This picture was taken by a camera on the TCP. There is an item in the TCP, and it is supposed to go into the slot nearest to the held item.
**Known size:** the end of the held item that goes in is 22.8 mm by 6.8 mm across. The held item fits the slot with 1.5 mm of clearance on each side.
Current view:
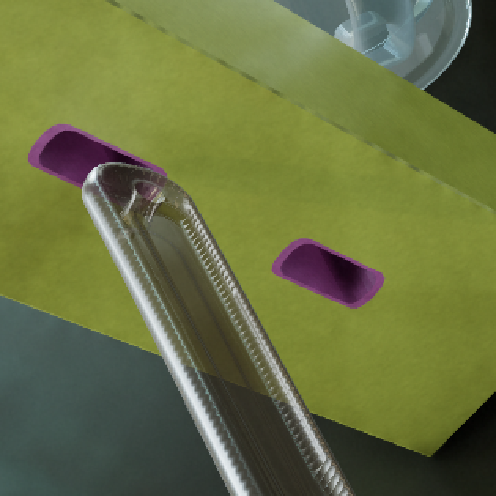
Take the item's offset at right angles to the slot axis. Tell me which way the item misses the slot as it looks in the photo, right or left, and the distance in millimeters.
Right, 4.0 millimeters
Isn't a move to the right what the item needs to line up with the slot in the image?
No
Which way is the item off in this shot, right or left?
It's off to the right.
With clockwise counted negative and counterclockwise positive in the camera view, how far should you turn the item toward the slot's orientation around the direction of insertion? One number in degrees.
-12°
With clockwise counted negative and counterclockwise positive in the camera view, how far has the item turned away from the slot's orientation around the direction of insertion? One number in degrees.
+12°
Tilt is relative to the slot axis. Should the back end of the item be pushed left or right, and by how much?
Left, 4°
